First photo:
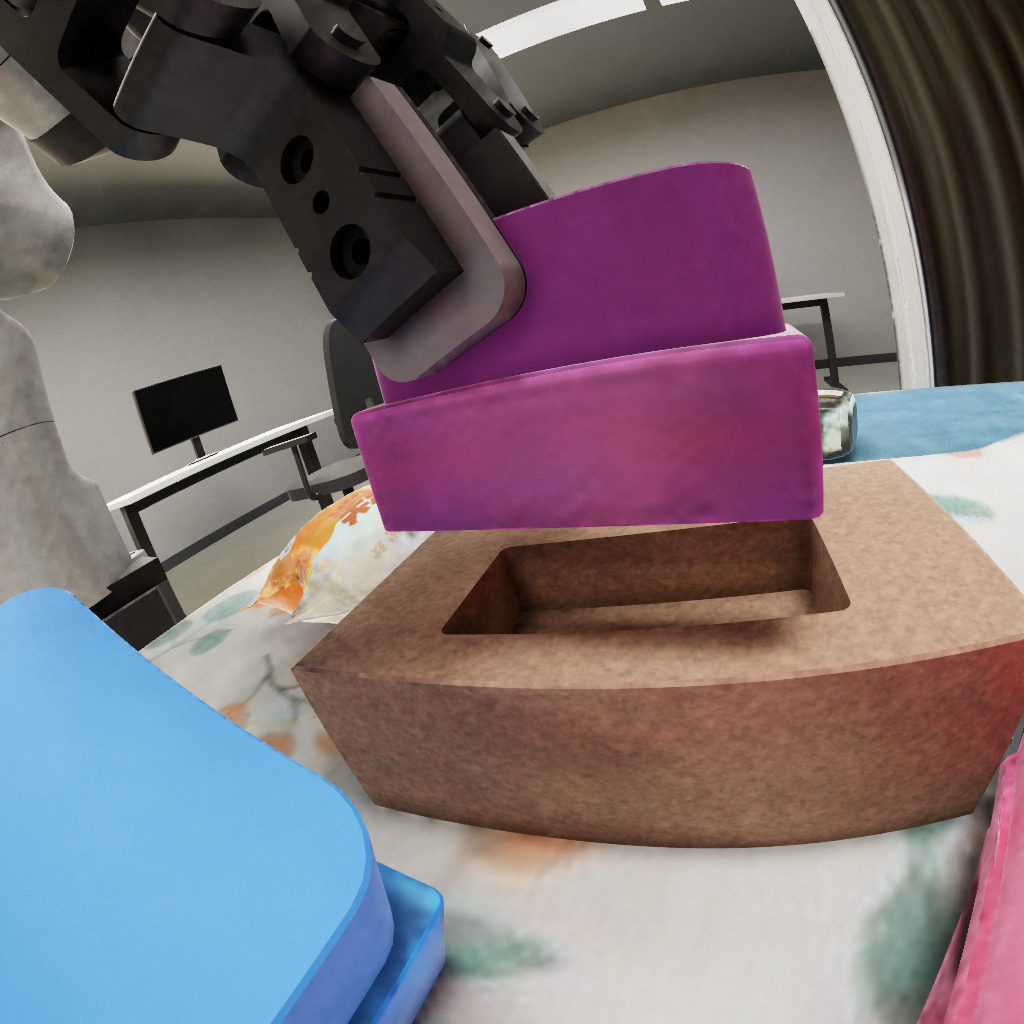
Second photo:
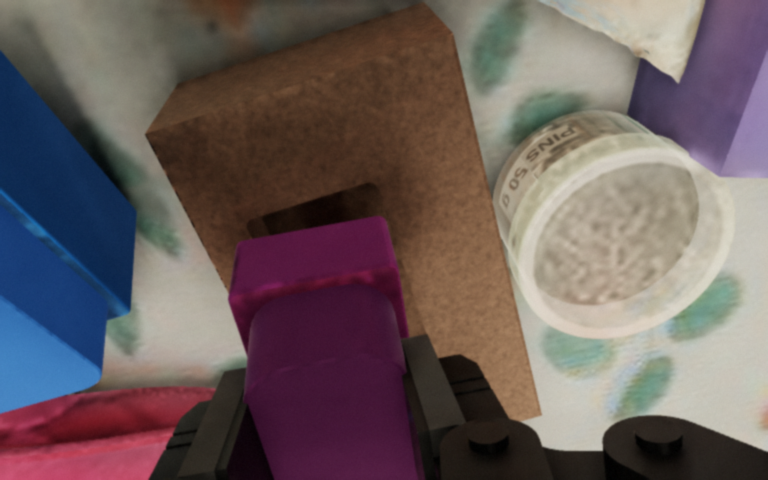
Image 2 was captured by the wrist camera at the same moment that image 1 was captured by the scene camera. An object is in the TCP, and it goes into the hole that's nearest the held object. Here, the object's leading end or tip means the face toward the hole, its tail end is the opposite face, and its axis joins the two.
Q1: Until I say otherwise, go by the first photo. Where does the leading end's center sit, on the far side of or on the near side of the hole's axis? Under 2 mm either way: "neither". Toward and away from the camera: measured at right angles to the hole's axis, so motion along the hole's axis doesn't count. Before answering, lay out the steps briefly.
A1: The first photo: leading end at (600, 485), hole at (642, 573)
The second photo: leading end at (337, 343), hole at (351, 305)
Let g be the gap along the axis, d the offset away from the first photo's camera, and s the offset to the right in the first photo
s ≈ -3.9 mm
In the first photo it looks 14.1 mm out along the axis: 0.88 g + 0.48 d + 0.01 s = 14.1
In the second photo it looks -4.1 mm across the axis (right is positive): 0.9 d + 0.44 s = -4.1
Solving: g = 17.5 mm, d = -2.6 mm
Final answer: Near side
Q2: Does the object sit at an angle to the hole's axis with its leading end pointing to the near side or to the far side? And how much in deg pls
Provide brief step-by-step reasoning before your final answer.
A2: If it were straight, the object would be seen about 72° from end-on
It's seen about 72° from end-on
Its tail end leans 72 - 72 = 0°
Final answer: 0 degrees
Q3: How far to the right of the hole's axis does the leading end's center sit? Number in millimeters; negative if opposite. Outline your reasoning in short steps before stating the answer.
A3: Leading end at (600, 485), hole at (642, 573)
Gap along the axis ≈ 17.6 mm
Pushed straight in, it lands at (620, 585)
Its miss has a component of 23.5 px left
Scale that way ≈ 5.99 px/mm
Offset = 23.5 / 5.99 = 3.9 mm
Final answer: -3.9
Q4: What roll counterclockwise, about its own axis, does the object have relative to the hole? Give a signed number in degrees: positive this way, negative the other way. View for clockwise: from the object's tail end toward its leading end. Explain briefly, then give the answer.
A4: Across its leading end, its midline runs from (436, 496) to (814, 472)
Matched to the hole, that would run from (423, 506) to (809, 462)
So it's rolled about 8° clockwise
Final answer: -8
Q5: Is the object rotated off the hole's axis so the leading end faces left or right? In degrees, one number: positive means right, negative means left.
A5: -1
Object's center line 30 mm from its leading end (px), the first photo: (557, 285)
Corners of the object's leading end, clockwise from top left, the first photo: (380, 532), (480, 468), (805, 441), (825, 520)
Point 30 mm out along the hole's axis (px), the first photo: (607, 396)
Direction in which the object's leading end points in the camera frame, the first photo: [0.23, 0.92, 0.32]
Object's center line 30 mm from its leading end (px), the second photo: (346, 445)
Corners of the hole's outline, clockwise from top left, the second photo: (243, 221), (374, 180), (440, 375), (332, 407)
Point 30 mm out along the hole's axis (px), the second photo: (359, 386)
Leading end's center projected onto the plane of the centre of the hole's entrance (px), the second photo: (334, 299)
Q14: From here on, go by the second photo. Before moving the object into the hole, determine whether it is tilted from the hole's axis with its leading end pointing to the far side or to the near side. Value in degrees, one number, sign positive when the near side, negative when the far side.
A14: 1
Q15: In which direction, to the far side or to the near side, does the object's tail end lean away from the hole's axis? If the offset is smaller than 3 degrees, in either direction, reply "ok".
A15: ok
